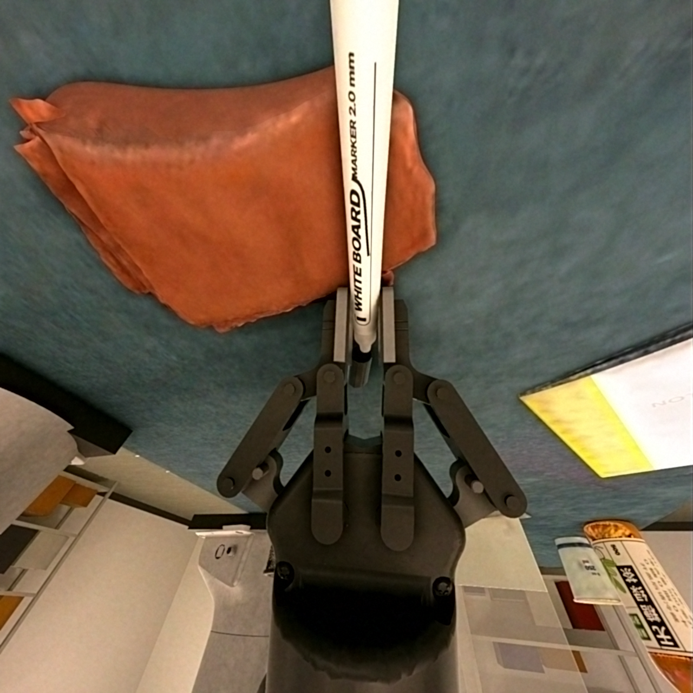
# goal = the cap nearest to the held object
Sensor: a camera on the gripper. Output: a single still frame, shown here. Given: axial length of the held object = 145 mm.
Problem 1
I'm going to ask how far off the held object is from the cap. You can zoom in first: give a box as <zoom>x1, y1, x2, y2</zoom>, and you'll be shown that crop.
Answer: <zoom>310, 300, 410, 400</zoom>
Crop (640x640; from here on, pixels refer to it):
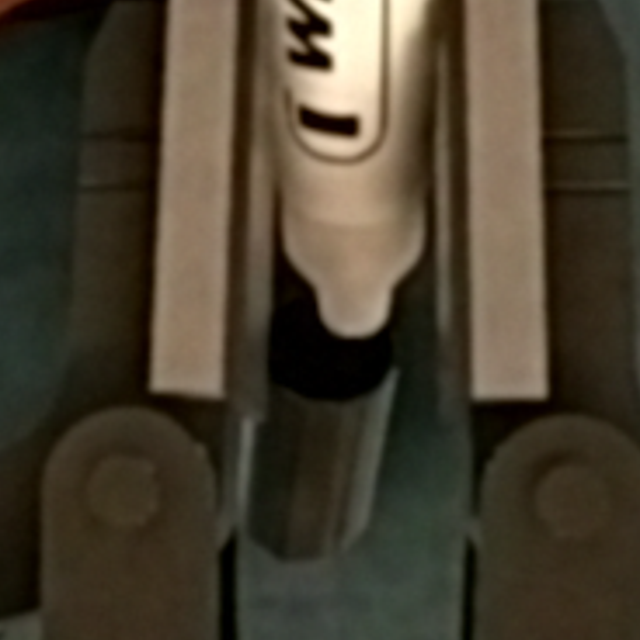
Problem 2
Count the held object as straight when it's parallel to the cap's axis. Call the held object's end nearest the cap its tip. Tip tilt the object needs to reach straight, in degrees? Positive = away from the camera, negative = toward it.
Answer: -2°
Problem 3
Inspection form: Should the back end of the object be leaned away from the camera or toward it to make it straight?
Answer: The back end should be leaned 2° away from the camera.
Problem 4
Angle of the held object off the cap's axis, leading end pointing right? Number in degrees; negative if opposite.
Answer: +6
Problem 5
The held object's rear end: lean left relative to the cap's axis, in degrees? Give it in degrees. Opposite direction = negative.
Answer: +6
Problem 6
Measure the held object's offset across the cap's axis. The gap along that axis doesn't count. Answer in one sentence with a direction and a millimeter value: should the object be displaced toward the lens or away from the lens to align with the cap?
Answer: It should be displaced 2.4 mm away from the lens.
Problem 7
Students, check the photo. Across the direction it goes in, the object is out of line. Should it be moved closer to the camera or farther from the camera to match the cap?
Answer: Farther
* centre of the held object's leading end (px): (353, 347)
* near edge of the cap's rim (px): (316, 396)
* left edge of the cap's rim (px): (262, 336)
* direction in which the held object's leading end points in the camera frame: [0.06, 0.64, 0.77]
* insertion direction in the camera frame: [-0.05, 0.65, 0.76]
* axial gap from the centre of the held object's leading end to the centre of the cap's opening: 3.5 mm
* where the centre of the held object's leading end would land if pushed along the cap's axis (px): (350, 369)
